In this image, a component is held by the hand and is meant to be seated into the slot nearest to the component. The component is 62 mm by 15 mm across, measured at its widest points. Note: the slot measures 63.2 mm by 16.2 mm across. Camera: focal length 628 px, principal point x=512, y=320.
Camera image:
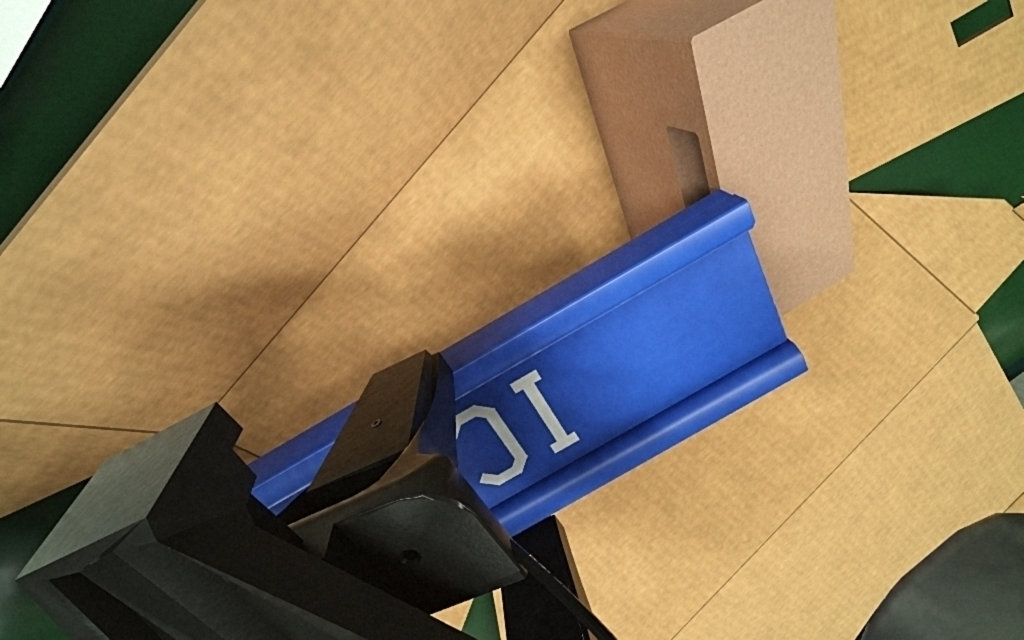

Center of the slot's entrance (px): x=701, y=218
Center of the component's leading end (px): x=766, y=282
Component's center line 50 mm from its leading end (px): x=617, y=368
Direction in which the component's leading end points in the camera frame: [0.86, -0.50, -0.05]
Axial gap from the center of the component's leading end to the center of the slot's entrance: 4.1 mm
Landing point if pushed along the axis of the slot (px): x=778, y=276
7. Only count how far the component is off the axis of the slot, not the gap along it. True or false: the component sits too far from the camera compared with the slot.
False
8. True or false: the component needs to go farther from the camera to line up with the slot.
True
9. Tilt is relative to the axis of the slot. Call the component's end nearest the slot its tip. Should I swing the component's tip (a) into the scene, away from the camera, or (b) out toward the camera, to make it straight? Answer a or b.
a
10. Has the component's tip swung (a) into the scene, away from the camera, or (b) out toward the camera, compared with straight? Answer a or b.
b
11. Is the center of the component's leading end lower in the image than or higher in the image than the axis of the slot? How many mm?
Lower, 27.4 mm
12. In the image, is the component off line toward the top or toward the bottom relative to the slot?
Toward the bottom
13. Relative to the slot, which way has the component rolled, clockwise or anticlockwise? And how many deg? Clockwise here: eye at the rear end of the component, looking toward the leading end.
Anticlockwise, 5.9°
